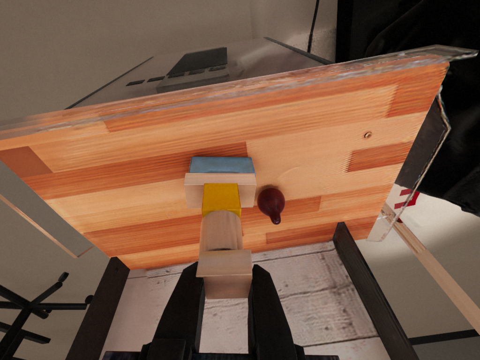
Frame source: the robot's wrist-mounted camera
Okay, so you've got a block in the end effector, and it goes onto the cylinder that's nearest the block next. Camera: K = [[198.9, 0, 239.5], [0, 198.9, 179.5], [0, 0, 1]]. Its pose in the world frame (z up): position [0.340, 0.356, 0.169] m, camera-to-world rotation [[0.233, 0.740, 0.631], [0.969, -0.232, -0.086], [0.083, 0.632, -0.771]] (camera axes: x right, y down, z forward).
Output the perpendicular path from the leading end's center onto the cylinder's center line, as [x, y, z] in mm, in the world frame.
[0.4, -4.5, 0.0]
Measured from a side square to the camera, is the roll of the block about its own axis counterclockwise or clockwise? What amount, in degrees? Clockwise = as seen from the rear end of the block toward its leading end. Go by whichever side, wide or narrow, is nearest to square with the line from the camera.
Counterclockwise, 9°
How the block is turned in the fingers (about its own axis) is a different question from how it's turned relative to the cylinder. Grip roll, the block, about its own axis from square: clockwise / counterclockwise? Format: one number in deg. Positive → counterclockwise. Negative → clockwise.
9
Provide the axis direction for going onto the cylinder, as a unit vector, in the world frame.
[0.00, 0.00, -1.00]
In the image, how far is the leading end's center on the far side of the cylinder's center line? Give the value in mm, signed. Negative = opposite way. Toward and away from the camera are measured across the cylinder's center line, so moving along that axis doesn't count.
-1.6
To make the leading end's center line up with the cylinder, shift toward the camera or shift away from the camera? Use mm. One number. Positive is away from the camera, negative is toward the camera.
1.6
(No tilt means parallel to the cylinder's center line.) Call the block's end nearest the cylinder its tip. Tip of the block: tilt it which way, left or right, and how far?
5° to the left
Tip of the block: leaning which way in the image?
Right
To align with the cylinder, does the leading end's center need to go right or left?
Left
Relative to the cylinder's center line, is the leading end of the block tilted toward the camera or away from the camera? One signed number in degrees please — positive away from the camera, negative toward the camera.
0
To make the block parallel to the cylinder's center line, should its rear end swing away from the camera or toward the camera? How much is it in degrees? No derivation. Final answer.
0°
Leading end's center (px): [228, 263]
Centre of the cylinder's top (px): [221, 261]
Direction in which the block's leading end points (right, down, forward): [0.00, -0.63, 0.78]
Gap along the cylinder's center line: 2.4 mm
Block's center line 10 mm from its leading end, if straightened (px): [229, 279]
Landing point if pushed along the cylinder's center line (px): [228, 259]
